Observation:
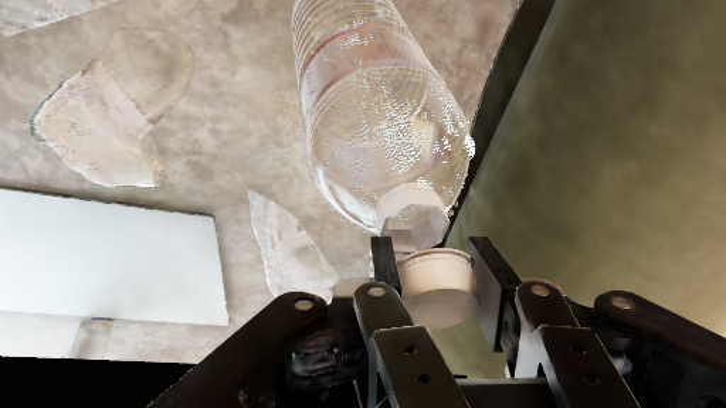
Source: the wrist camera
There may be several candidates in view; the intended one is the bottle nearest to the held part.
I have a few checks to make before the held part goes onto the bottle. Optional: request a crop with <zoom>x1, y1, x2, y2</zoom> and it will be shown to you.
<zoom>360, 170, 550, 360</zoom>
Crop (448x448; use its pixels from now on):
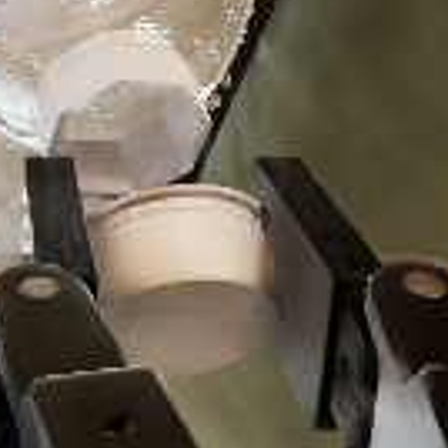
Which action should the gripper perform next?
Swing the held part's tail end 5 degrees to the right and 6 degrees toward the viewer, pivoting on its leading end. Shift the held part 0.011 m toward the viewer. Then slide it straight on.
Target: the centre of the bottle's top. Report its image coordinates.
[127, 143]
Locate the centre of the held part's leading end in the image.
[165, 245]
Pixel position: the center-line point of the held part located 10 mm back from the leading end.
[178, 307]
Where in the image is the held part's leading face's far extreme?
[183, 296]
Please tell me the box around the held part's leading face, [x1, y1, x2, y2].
[59, 182, 271, 301]
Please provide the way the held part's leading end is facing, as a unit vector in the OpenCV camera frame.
[-0.09, -0.74, 0.66]
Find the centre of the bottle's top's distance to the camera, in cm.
16.7 cm
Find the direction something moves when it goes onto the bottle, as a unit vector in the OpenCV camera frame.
[-0.15, -0.65, 0.75]
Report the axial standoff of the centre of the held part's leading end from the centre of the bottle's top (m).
0.011 m
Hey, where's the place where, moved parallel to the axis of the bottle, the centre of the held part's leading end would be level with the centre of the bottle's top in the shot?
[146, 189]
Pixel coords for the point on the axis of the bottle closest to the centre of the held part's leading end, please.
[146, 199]
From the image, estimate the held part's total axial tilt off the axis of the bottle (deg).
8 degrees
